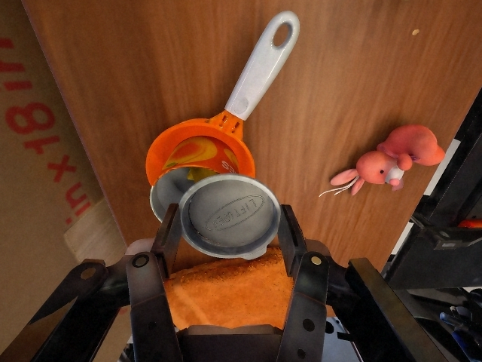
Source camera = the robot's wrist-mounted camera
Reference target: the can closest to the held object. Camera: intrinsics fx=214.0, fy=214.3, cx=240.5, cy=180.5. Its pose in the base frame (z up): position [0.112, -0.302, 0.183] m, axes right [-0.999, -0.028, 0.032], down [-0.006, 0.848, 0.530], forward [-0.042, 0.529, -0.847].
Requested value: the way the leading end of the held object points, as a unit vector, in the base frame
[0.00, 0.06, -1.00]

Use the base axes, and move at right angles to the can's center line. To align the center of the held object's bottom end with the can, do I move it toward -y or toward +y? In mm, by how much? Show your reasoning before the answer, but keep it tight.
Move to the right ≈ -23.9 mm, along [-0.99, 0.14, 0.00]
Move further from the camera ≈ 5.9 mm, along [0.14, 0.99, 0.00]
y: -23.9 × 0.14 + 5.9 × 0.99 = 2.5 mm
Answer: +y, 2.5 mm

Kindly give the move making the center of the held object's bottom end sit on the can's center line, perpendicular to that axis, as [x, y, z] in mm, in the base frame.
[24.5, 2.5, 0.0]

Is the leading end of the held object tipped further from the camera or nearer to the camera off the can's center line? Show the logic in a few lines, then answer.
If it were straight, the held object would be seen about 40° from end-on
It's seen about 37° from end-on
Its back end leans 40 - 37 = 3° nearer to the camera, so its leading end points further from the camera
Answer: Further

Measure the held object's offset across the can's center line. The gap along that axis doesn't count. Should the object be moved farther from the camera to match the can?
Yes

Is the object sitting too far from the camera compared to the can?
No

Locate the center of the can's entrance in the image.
[195, 204]

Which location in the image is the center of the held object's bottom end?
[230, 212]

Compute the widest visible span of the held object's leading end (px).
91 px

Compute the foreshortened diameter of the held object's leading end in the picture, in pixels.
73 px

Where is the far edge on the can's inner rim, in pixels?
[193, 235]

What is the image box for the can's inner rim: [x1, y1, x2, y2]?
[151, 166, 238, 235]

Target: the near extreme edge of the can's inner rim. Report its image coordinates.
[198, 166]

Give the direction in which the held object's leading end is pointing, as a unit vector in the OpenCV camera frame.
[-0.04, -0.47, 0.88]

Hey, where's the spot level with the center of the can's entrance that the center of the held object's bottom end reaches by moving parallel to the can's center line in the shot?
[230, 202]
